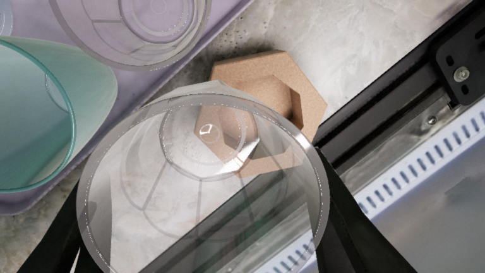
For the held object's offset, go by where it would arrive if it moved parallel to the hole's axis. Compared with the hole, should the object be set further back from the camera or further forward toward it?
Further back

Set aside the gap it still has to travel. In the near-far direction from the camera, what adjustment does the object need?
Move it farther from the camera.

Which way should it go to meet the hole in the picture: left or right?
Right

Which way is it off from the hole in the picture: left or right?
Left

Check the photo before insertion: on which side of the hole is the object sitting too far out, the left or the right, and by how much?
The left, 38 mm
